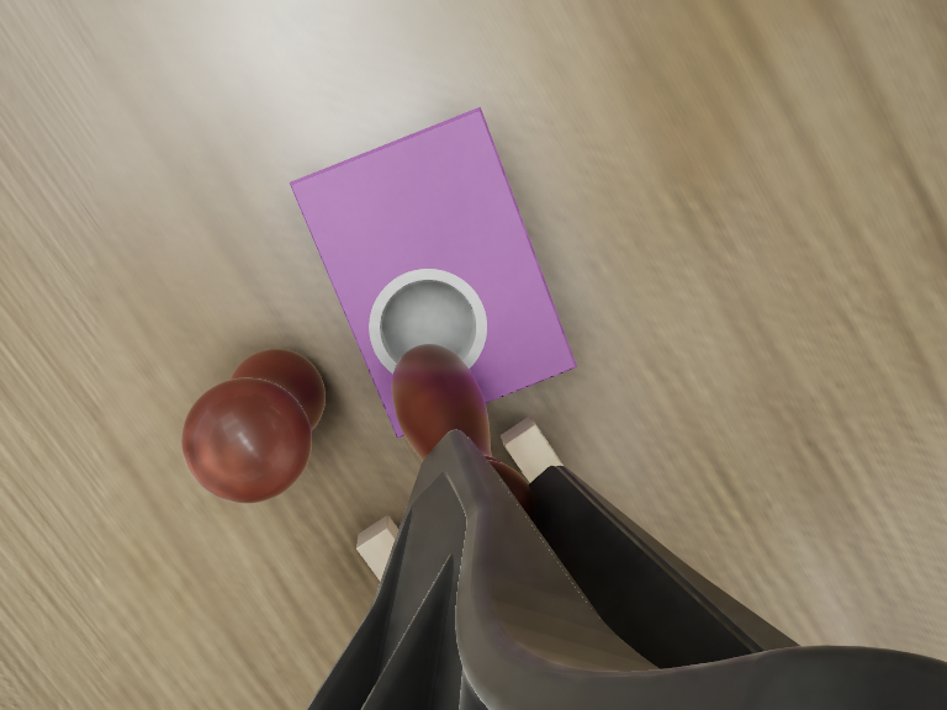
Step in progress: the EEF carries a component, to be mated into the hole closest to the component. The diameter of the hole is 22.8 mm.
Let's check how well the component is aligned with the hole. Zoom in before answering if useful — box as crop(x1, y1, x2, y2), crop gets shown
crop(220, 150, 540, 470)
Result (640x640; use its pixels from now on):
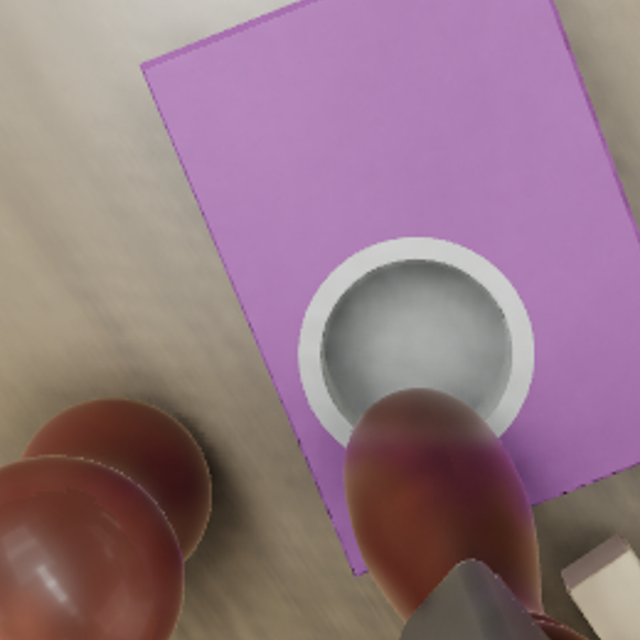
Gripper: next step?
Swing the component's back end 6.8° left and 9.3° toward the top of the picture, pivoting on its leading end. Move the component 10.8 mm toward the top of the picture. Then guide it straight in.
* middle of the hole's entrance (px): (416, 355)
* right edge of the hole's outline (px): (512, 354)
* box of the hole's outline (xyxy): [320, 259, 512, 449]
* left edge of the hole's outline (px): (320, 356)
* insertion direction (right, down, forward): [-0.07, -0.18, 0.98]
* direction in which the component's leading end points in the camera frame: [-0.19, -0.33, 0.92]
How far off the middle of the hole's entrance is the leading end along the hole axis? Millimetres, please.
Unclear from nearly end-on: roughly 1 to 23 mm. A look from the side would help.
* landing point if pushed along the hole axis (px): (415, 445)
